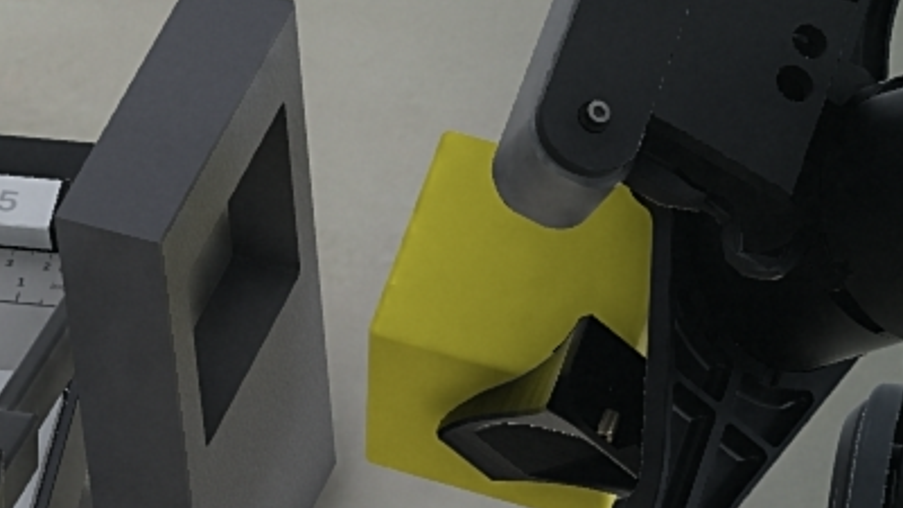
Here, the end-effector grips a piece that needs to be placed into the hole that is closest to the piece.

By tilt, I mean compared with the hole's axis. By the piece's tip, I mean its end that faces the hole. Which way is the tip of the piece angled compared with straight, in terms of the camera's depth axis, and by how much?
Toward the camera, 8.1°
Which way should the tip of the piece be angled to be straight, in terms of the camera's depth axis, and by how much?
Away from the camera, 8.1°
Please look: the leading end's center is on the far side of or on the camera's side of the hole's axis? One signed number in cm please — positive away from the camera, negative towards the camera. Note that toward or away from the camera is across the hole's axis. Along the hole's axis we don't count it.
-0.4
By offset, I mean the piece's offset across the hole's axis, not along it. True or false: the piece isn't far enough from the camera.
True
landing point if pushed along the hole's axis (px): (245, 255)
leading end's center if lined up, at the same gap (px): (402, 314)
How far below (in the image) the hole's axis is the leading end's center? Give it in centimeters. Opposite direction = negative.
-0.4
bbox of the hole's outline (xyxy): [186, 98, 300, 450]
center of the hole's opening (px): (245, 274)
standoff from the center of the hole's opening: 4.1 cm
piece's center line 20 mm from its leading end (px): (482, 317)
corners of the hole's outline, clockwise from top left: (284, 98), (300, 273), (206, 450), (186, 276)
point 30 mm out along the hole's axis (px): (360, 303)
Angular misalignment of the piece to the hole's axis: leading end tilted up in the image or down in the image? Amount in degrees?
1.3° up
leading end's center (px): (402, 295)
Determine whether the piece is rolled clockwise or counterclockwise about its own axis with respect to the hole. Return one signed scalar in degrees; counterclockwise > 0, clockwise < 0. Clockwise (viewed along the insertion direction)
8.2
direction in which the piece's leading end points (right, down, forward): [-0.95, -0.26, 0.19]
